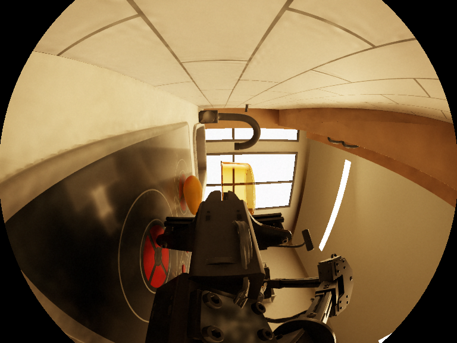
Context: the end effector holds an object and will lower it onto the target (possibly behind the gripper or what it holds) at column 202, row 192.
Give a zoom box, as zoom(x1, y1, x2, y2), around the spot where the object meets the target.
zoom(180, 140, 280, 240)
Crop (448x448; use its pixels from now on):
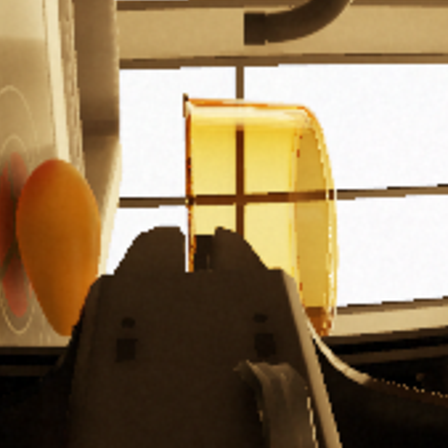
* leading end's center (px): [187, 236]
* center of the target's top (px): [99, 233]
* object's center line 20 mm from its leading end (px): [253, 233]
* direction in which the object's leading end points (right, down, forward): [-1.00, 0.03, -0.05]
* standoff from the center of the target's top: 26 mm
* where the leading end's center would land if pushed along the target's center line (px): [99, 238]
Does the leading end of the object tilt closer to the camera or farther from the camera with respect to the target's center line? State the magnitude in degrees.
0°
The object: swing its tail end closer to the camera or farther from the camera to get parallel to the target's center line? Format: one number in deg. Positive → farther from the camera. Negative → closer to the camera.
0
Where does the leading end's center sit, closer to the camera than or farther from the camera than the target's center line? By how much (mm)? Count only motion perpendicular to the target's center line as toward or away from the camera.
Hard to tell from this view: somewhere between 8 mm closer and 20 mm farther. A closer look or another angle would help.
